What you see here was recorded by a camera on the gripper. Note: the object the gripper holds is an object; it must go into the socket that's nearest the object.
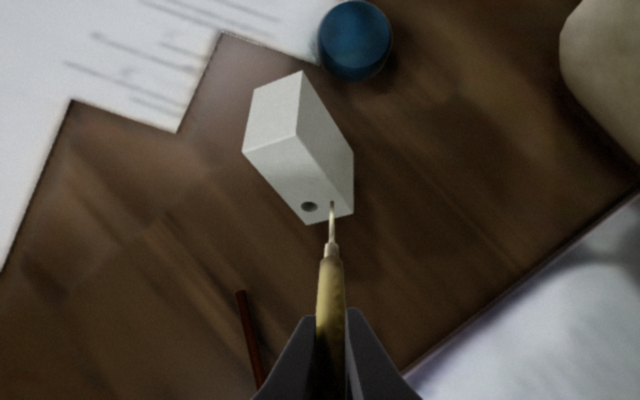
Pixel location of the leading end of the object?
(332, 200)
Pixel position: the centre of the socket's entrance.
(309, 206)
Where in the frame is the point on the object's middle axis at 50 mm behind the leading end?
(331, 360)
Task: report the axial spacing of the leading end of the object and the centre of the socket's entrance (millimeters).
0.9 mm
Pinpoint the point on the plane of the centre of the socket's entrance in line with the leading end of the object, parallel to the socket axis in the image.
(332, 198)
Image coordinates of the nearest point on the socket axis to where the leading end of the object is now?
(309, 209)
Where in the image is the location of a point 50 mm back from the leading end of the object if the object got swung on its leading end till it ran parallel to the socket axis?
(326, 359)
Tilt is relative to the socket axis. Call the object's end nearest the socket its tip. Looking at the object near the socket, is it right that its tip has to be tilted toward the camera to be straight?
No
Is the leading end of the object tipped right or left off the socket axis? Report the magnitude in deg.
left, 1 degree
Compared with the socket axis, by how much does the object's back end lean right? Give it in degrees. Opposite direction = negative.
1
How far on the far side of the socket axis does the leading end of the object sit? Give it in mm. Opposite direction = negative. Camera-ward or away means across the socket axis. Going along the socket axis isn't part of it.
-5.3
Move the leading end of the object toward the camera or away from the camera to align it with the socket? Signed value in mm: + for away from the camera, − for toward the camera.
5.3
